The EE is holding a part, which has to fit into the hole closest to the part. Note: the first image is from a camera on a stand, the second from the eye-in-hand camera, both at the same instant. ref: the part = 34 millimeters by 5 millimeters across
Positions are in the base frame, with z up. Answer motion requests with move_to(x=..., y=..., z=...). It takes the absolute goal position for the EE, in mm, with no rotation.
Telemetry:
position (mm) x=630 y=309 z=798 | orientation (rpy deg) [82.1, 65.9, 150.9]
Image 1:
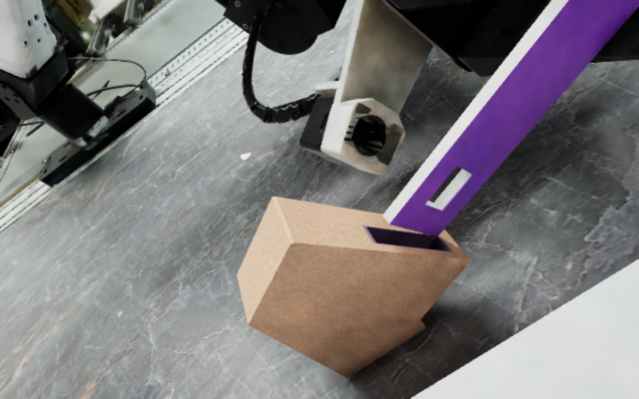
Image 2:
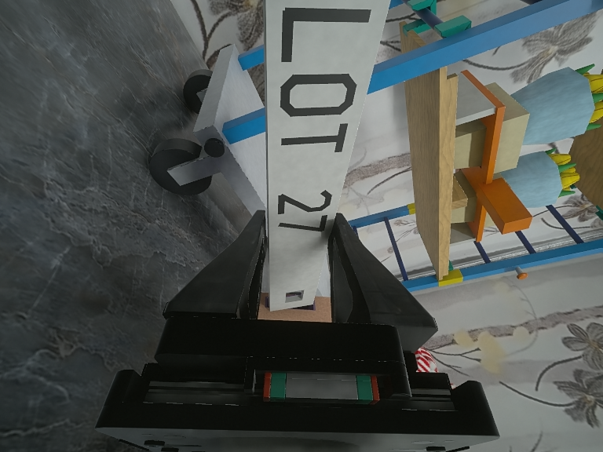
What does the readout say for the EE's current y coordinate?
309 mm
